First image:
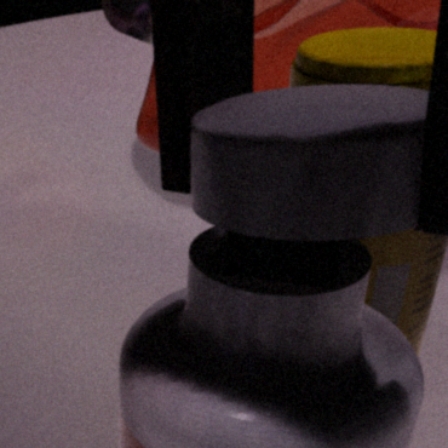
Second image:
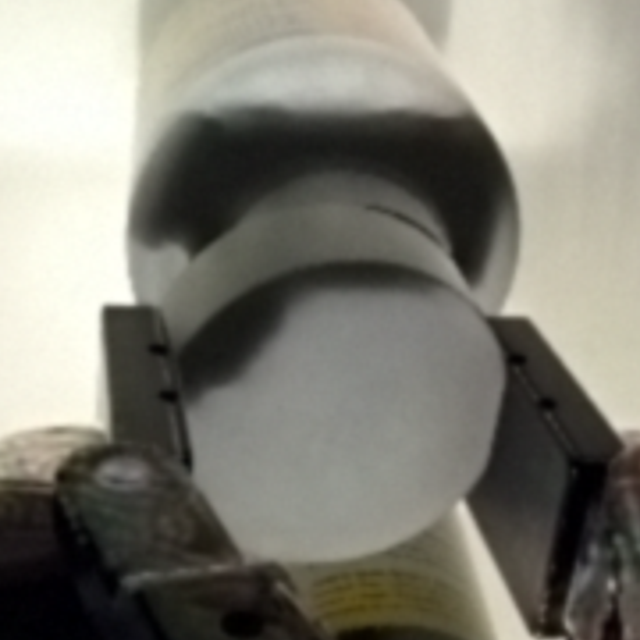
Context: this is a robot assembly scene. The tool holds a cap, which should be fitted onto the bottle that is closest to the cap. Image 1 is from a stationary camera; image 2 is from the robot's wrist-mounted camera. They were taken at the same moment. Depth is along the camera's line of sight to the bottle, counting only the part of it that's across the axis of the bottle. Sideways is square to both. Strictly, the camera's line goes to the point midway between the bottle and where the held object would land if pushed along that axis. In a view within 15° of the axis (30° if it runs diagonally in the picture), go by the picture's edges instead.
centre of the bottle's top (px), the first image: (277, 253)
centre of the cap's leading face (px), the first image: (312, 198)
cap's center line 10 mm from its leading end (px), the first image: (316, 137)
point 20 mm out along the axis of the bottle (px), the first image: (291, 144)
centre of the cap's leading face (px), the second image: (313, 357)
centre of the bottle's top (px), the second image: (344, 320)
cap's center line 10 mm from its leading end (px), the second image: (329, 402)
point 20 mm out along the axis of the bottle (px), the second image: (363, 396)
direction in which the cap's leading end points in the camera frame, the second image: [-0.03, -0.33, 0.94]
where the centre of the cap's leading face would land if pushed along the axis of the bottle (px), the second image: (305, 313)
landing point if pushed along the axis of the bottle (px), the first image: (303, 261)

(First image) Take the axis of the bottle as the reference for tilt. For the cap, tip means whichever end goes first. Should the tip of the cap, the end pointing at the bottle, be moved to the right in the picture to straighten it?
No

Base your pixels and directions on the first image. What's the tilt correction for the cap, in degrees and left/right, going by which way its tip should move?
4° left

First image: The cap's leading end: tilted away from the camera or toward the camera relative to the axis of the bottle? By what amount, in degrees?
toward, 4°

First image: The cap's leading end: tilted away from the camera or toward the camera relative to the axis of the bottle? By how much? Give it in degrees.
toward, 4°

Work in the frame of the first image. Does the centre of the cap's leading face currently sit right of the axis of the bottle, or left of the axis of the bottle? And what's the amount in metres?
right, 0.0044 m

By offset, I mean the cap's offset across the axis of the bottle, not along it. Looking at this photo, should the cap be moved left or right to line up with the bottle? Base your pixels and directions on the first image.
It should be moved left.

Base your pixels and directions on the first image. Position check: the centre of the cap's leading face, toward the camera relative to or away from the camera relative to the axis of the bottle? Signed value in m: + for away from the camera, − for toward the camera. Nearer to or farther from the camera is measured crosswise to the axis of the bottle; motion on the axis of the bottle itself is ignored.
-0.0025

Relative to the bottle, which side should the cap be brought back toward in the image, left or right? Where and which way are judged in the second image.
Right

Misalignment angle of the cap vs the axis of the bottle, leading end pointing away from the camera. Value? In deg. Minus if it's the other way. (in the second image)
-4

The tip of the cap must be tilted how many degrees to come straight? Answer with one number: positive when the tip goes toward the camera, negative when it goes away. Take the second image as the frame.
-4°
